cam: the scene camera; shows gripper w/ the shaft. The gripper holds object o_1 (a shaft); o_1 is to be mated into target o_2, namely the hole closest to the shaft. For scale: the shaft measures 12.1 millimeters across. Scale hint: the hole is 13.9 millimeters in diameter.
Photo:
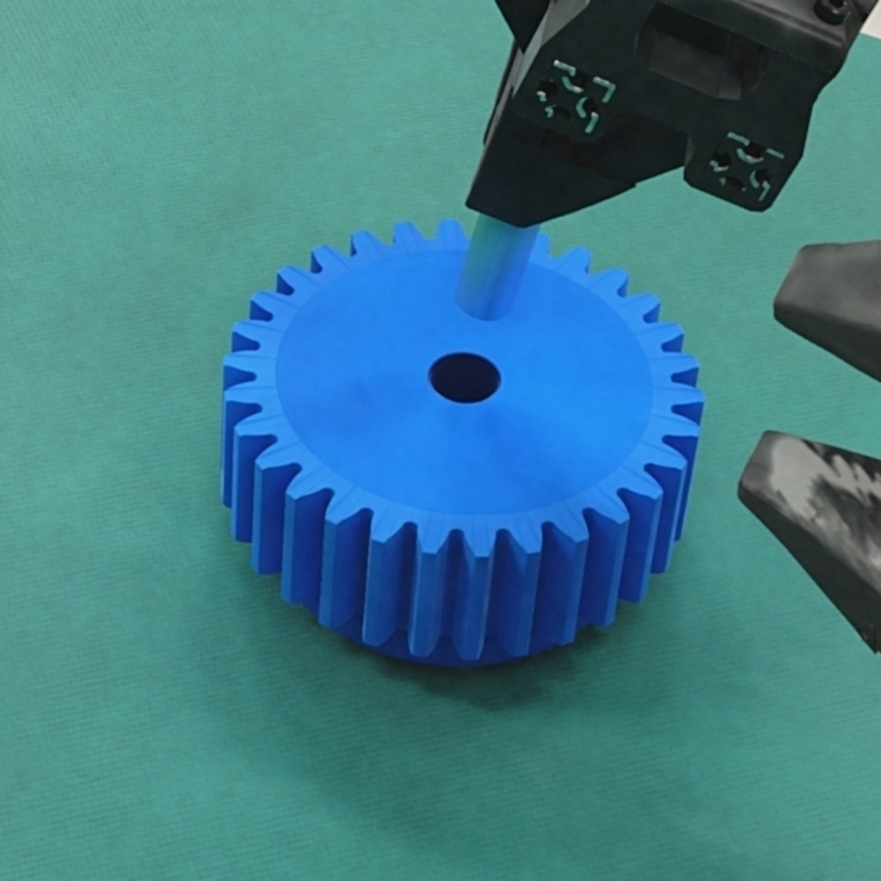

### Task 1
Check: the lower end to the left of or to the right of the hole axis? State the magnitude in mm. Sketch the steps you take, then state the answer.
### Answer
Lower end at (483, 300), hole at (464, 377)
Gap along the axis ≈ 18.6 mm
Pushed straight in, it lands at (476, 367)
Its miss has a component of 10.5 px to the right
Scale that way ≈ 4.93 px/mm
Offset = 10.5 / 4.93 = 2.1 mm
Answer: 2.1 mm right
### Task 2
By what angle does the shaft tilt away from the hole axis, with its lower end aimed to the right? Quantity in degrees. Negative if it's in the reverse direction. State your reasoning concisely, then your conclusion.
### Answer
Lower end at (483, 300)
10 mm back along its center line: (494, 264)
If it were straight, that would be at (487, 262)
The difference has a component of 8.0 px to the right
At about 5.09 px/mm, that's 8.0 / 5.09 = 1.6 mm
Its top leans asin(1.6 / 10) = 9° that way, so its lower end points to the left
Answer: -9
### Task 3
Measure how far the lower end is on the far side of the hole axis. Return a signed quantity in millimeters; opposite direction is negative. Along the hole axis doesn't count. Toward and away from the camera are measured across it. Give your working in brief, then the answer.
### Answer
Lower end at (483, 300), hole at (464, 377)
Gap along the axis ≈ 18.6 mm
Pushed straight in, it lands at (476, 367)
Its miss has a component of 11.1 px further from the camera
Scale that way ≈ 3.43 px/mm
Offset = 11.1 / 3.43 = 3.2 mm
Answer: 3.2
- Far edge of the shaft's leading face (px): (485, 279)
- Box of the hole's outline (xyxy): [430, 353, 498, 401]
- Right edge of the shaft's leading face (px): (512, 306)
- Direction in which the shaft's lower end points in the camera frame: [-0.22, 0.67, 0.71]
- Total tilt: 9°
